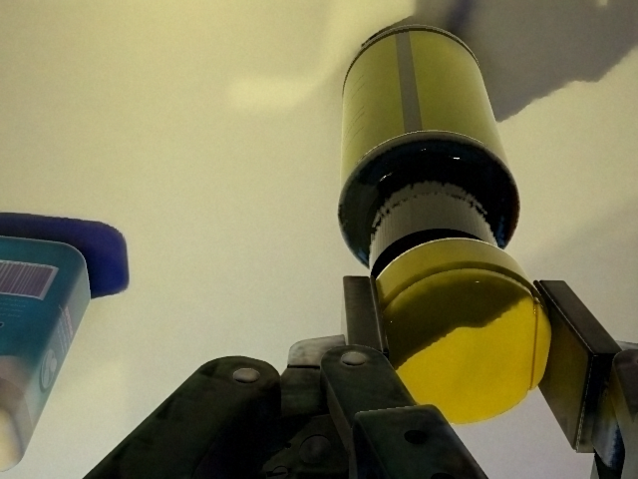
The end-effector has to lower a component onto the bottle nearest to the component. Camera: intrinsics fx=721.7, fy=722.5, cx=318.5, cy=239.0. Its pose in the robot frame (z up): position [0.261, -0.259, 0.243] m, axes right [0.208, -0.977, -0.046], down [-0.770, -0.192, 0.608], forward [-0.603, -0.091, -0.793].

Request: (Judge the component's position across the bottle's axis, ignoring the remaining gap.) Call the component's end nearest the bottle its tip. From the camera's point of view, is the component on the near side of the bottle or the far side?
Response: The far side.

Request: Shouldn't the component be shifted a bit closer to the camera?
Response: Yes

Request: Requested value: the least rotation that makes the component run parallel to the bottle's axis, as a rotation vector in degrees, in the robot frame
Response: [-1, -11, 0]

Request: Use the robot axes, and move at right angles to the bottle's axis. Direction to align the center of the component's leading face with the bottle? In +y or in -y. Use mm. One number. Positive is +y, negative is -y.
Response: 3

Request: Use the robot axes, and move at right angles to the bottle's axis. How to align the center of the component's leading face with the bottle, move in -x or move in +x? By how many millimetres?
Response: +x, 1 mm

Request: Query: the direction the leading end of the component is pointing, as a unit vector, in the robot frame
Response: [-0.20, 0.02, -0.98]

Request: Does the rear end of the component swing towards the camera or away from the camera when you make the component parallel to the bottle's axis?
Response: Away

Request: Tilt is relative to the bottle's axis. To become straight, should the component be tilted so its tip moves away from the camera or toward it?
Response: It should be tilted so its tip moves toward the camera.

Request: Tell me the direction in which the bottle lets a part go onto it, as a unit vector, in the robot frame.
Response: [0.00, 0.00, -1.00]

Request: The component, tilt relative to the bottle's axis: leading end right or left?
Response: Left

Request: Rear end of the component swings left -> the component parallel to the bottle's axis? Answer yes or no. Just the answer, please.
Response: Yes
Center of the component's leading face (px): (449, 313)
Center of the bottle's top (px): (435, 281)
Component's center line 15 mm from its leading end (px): (461, 350)
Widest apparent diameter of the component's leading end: 171 px
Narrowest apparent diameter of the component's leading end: 141 px
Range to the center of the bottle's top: 17.9 cm
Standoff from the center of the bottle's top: 10 mm
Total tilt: 11 degrees
